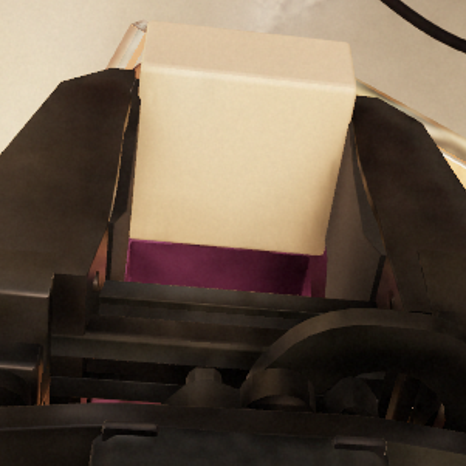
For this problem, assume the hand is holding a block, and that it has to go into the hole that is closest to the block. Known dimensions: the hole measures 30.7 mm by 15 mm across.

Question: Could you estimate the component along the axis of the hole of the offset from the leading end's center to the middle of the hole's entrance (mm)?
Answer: 13.9 mm
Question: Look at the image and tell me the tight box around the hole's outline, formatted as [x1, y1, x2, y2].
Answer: [121, 240, 312, 324]
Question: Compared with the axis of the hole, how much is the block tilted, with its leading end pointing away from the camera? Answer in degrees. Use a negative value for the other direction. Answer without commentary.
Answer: -7
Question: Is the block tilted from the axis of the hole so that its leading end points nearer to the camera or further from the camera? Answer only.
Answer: nearer
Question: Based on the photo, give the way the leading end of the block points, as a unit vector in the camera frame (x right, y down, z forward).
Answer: [-0.15, 0.82, 0.55]
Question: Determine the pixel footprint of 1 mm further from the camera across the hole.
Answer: 4.5
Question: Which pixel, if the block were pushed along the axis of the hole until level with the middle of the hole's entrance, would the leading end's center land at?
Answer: (218, 280)
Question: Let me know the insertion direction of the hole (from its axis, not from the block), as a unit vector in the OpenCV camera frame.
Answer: [-0.14, 0.74, 0.65]
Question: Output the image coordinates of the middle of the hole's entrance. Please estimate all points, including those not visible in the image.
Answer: (219, 281)
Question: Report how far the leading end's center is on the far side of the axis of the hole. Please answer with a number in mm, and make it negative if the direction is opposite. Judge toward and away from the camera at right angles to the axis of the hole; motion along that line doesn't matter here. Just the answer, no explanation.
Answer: +0.3
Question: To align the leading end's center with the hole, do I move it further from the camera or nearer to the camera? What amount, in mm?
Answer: nearer, 0.3 mm
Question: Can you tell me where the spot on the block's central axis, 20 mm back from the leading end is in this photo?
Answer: (241, 114)
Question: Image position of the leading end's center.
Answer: (227, 221)
